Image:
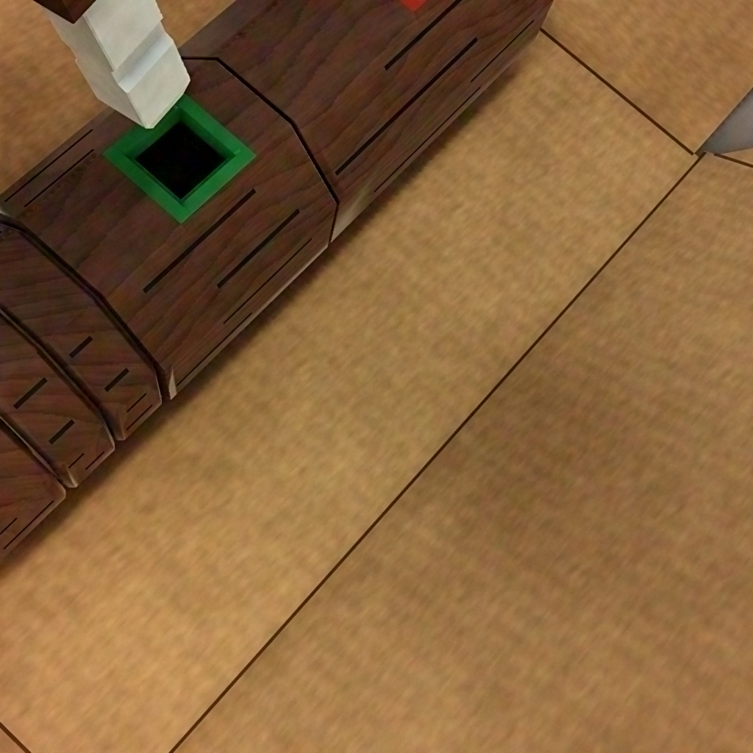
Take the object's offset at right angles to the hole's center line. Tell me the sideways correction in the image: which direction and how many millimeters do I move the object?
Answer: Right, 4.4 mm
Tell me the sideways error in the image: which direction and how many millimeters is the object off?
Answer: Left, 4.4 mm
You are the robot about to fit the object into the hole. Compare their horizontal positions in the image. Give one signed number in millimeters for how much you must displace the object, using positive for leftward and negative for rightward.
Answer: -4.4 mm
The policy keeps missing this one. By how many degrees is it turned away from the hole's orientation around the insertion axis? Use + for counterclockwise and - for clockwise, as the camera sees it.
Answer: 5°
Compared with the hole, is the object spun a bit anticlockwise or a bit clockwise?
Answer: anticlockwise
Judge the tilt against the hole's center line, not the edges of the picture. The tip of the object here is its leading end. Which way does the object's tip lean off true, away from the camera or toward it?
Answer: Toward
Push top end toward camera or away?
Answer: toward
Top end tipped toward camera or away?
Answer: away
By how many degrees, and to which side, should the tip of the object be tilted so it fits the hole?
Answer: 14° to the left
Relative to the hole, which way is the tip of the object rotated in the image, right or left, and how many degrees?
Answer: Right, 14 degrees
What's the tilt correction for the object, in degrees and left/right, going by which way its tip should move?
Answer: 14° left
